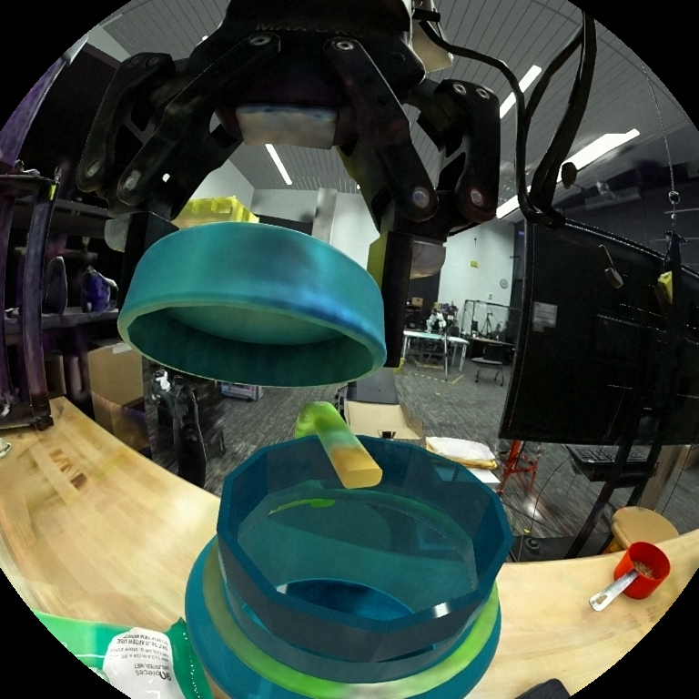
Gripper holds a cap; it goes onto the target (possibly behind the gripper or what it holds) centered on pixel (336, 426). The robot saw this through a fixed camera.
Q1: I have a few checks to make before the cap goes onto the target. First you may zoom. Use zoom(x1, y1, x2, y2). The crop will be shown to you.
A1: zoom(30, 130, 420, 520)
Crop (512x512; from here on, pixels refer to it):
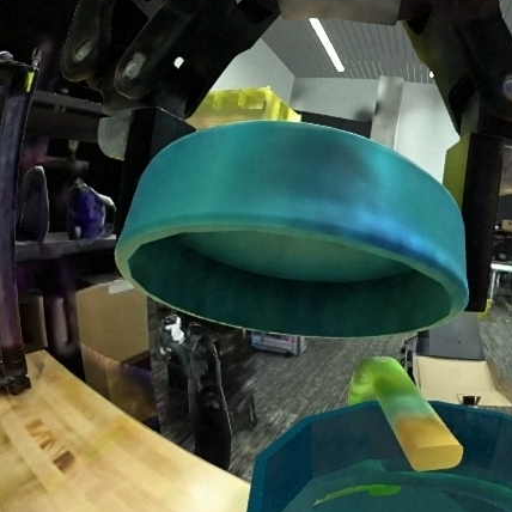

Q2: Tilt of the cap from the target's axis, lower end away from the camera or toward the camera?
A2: Toward

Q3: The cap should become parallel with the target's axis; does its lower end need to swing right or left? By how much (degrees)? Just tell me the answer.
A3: Left, 1 degree

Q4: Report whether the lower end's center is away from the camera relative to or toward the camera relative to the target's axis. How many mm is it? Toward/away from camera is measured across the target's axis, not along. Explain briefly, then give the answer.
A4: Lower end at [288, 306], target at [402, 389]
Gap along the axis ≈ 16.3 mm
Pushed straight on, it lands at [286, 383]
Its miss has a component of 3.0 px toward the camera
Scale that way ≈ 1.99 px/mm
Offset = 3.0 / 1.99 = 1.5 mm
Answer: Toward, 1.5 mm
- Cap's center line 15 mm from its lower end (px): [296, 236]
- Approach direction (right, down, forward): [-0.12, 0.98, 0.15]
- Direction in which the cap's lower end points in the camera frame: [-0.01, 0.95, -0.31]
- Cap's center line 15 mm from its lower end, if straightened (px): [293, 229]
